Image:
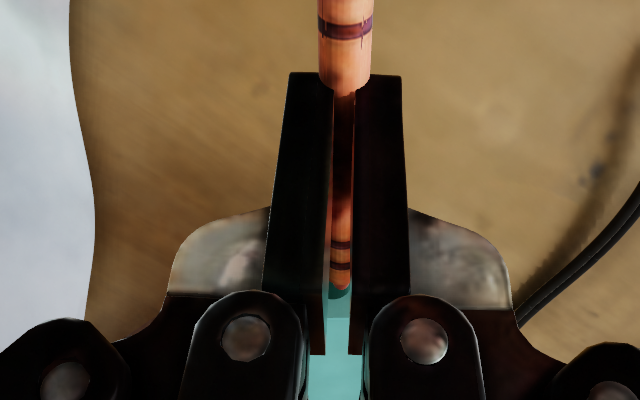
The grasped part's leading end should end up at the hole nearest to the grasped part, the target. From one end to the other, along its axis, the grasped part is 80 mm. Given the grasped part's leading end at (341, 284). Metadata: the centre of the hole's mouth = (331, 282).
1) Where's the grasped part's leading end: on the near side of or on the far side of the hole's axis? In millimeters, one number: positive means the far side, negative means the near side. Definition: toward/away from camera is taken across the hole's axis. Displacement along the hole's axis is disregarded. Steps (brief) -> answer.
Leading end at (341, 284), hole at (331, 282)
Gap along the axis ≈ 2.0 mm
Pushed straight in, it lands at (340, 289)
Its miss has a component of 6.8 px to the near side
Scale that way ≈ 3.71 px/mm
Offset = 6.8 / 3.71 = 1.8 mm
So: -1.8
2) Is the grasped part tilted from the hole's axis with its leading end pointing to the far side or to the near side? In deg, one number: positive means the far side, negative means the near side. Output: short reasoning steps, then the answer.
Leading end at (341, 284)
50 mm back along its center line: (343, 94)
If it were straight, that would be at (363, 92)
The difference has a component of 2.5 px to the near side
At about 3.78 px/mm, that's 2.5 / 3.78 = 0.7 mm
Its back end leans asin(0.7 / 50) = 1° that way, so its leading end points to the far side
So: 1
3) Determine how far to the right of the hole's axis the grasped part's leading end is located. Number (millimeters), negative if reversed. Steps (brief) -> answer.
Leading end at (341, 284), hole at (331, 282)
Gap along the axis ≈ 2.0 mm
Pushed straight in, it lands at (340, 289)
Its miss has a component of 9.8 px right
Scale that way ≈ 4.56 px/mm
Offset = 9.8 / 4.56 = 2.1 mm
So: 2.1
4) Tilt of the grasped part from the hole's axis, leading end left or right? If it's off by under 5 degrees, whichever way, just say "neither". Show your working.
Leading end at (341, 284)
50 mm back along its center line: (343, 94)
If it were straight, that would be at (363, 92)
The difference has a component of 19.5 px left
At about 6.46 px/mm, that's 19.5 / 6.46 = 3.0 mm
Its back end leans asin(3.0 / 50) = 3° that way, so its leading end points right
So: neither
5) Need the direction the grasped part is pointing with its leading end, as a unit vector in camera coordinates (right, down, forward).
[0.02, 0.69, 0.72]
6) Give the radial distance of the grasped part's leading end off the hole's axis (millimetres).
2.8 mm
